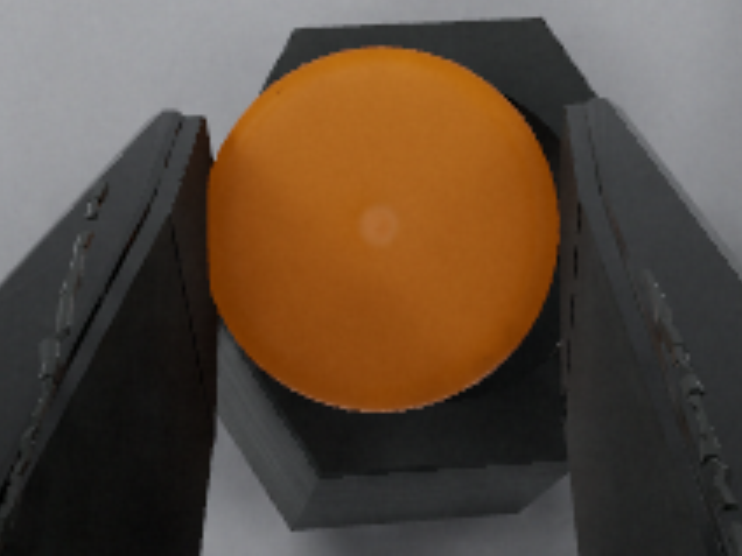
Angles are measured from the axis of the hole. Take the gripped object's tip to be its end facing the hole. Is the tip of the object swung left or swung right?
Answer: It's swung right.
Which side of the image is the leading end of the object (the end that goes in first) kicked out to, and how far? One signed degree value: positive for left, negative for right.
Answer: -8°
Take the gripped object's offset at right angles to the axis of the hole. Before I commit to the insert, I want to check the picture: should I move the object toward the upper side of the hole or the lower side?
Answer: Move it toward the upper side in the picture.
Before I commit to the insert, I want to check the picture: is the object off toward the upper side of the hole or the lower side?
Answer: It's off toward the lower side in the picture.
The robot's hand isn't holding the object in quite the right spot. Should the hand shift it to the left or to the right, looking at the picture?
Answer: It should shift it to the right.
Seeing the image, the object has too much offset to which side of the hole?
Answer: The left
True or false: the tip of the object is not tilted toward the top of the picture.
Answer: False
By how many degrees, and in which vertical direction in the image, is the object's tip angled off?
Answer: 10° up
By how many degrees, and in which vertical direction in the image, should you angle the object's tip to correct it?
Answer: 10° down
